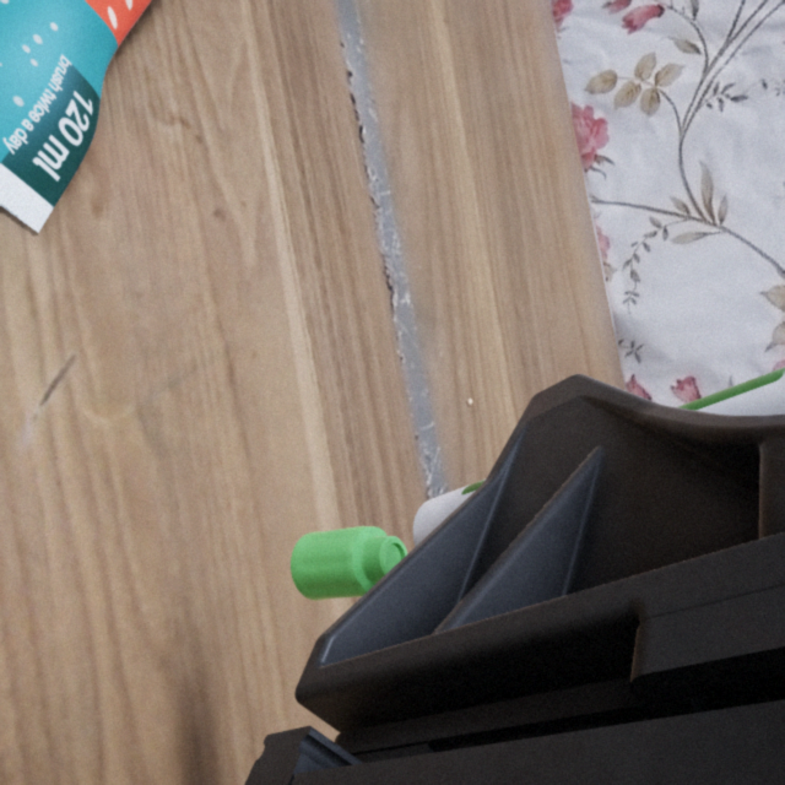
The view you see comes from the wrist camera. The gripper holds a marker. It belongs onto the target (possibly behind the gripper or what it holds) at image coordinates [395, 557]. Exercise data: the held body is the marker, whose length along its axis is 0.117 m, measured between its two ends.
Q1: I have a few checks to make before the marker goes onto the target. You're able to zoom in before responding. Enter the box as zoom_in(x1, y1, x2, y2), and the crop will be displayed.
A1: zoom_in(230, 380, 520, 670)
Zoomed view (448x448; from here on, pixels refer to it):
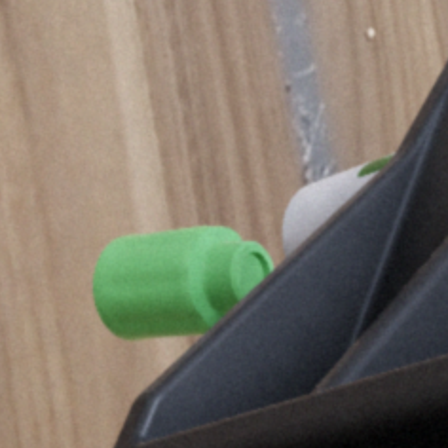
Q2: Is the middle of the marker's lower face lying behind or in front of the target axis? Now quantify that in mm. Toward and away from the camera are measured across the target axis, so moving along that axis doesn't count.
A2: in front, 12.1 mm
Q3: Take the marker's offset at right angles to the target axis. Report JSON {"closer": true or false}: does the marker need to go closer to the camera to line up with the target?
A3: {"closer": false}
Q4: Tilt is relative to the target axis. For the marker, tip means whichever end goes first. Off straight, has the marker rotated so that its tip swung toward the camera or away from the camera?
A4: Away from the camera
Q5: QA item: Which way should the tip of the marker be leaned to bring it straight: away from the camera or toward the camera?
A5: The tip should be leaned 12° toward the camera.
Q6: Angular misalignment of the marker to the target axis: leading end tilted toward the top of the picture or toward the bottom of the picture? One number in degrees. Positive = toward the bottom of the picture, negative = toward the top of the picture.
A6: 7
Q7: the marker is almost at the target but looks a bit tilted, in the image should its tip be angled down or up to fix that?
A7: its tip should be angled up.
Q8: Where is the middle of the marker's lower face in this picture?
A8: [329, 244]
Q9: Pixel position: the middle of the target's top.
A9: [255, 275]
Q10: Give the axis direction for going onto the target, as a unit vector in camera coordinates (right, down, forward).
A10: [-0.77, 0.20, 0.61]
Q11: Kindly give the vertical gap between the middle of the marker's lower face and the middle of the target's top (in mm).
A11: 23.4 mm
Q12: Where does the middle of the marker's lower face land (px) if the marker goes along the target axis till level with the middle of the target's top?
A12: [201, 259]
